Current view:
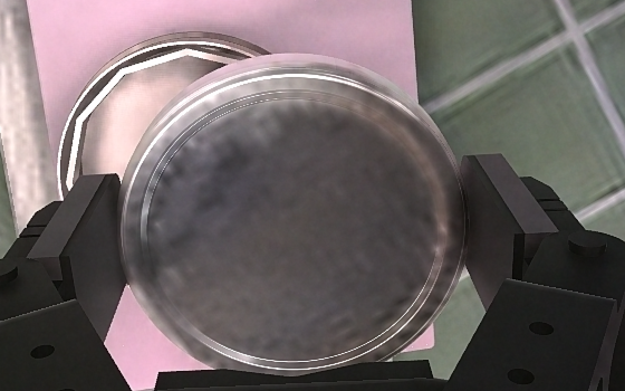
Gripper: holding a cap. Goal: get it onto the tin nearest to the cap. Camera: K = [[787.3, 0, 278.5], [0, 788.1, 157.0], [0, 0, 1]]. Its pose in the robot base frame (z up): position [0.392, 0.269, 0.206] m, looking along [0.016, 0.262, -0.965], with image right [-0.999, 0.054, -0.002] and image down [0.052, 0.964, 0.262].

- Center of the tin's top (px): (195, 179)
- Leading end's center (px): (292, 219)
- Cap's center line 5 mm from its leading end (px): (292, 230)
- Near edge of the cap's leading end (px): (322, 54)
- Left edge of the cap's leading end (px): (123, 193)
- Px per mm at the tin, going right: 4.3
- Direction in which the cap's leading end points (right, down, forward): [0.01, -0.34, 0.94]

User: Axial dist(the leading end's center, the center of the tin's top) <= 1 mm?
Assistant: No
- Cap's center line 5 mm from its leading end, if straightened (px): (292, 228)
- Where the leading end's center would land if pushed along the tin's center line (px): (290, 178)

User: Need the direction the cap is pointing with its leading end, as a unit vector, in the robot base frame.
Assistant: [-0.01, -0.08, -1.00]

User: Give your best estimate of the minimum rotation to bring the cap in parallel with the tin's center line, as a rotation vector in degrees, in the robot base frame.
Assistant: [5, -1, 0]

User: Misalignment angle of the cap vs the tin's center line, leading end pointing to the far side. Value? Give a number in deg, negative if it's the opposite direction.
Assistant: -5

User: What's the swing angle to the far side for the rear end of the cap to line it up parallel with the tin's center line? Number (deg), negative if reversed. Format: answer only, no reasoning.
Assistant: -5

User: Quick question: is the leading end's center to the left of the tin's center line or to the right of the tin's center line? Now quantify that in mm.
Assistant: 21.7 mm right

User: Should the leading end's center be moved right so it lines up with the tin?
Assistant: No

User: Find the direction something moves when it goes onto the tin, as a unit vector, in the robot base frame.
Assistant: [0.00, 0.00, -1.00]

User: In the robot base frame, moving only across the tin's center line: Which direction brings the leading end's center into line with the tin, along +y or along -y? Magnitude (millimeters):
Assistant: 1.0 mm -y

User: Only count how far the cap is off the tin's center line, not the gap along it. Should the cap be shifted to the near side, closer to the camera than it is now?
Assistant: No

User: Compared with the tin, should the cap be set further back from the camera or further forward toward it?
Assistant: Further back
